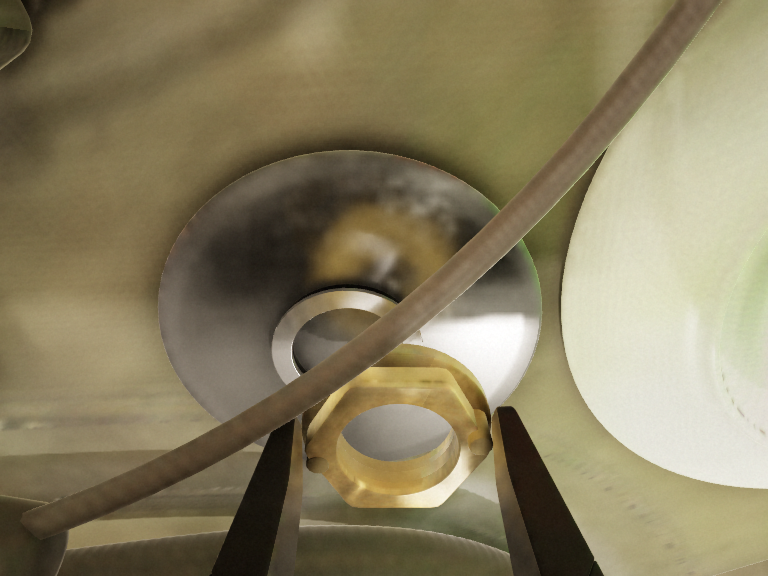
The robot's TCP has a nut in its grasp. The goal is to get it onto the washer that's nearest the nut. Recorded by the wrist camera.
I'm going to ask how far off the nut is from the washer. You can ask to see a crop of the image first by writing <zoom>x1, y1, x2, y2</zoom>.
<zoom>210, 160, 590, 540</zoom>
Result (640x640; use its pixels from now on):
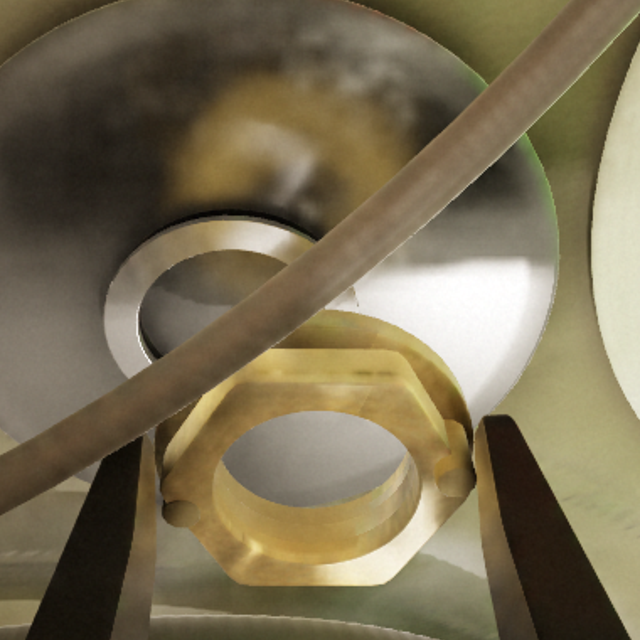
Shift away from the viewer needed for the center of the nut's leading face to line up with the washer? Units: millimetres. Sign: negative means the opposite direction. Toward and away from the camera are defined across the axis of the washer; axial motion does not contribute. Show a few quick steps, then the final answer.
Leading end at (313, 436), washer at (232, 328)
Gap along the axis ≈ 29.4 mm
Pushed straight on, it lands at (304, 312)
Its miss has a component of 14.1 px toward the viewer
Scale that way ≈ 4.49 px/mm
Offset = 14.1 / 4.49 = 3.1 mm
Answer: 3.1
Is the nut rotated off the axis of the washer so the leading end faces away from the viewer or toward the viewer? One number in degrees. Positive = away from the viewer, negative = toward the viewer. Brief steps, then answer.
Leading end at (313, 436)
10 mm back along its center line: (315, 486)
If it were straight, that would be at (316, 489)
The difference has a component of 3.0 px toward the viewer
At about 5.0 px/mm, that's 3.0 / 5.0 = 0.6 mm
Its back end leans asin(0.6 / 10) = 3° that way, so its leading end points away from the viewer
Answer: 3
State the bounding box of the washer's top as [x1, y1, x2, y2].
[102, 220, 360, 421]
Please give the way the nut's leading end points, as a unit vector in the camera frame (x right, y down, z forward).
[-0.02, -0.48, 0.88]
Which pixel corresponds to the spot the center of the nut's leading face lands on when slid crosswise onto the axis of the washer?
(228, 454)
